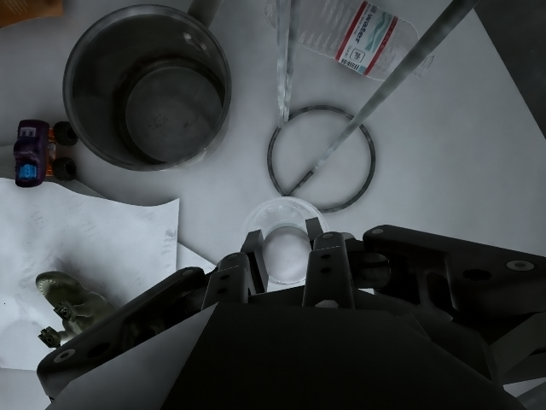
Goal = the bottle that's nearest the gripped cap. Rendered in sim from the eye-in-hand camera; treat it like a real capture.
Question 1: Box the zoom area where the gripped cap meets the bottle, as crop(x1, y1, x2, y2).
crop(240, 190, 340, 290)
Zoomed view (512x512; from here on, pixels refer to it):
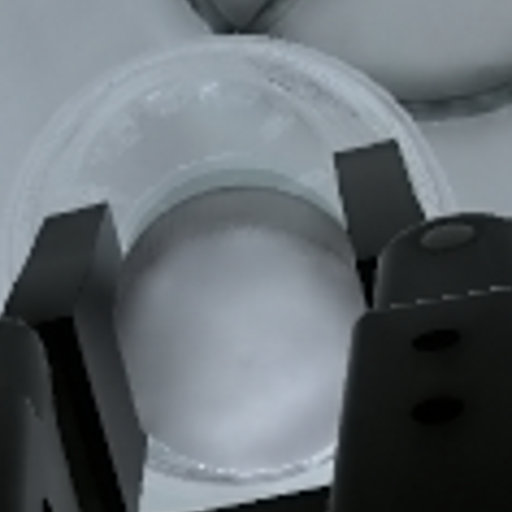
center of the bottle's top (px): (242, 294)
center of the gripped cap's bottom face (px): (245, 309)
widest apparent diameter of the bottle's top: 256 px
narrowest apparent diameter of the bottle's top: 248 px
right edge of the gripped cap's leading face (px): (376, 310)
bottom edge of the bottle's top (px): (242, 423)
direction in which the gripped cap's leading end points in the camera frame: [0.03, -0.27, 0.96]

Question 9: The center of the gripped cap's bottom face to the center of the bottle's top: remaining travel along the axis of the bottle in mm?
Unclear from nearly end-on: about 2 to 20 mm. A look from the side would settle it.
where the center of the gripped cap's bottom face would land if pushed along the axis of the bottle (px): (240, 298)
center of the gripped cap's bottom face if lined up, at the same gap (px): (247, 305)

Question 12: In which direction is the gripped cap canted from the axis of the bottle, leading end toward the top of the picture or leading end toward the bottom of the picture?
up

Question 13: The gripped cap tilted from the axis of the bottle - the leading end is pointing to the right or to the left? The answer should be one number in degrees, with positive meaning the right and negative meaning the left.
2
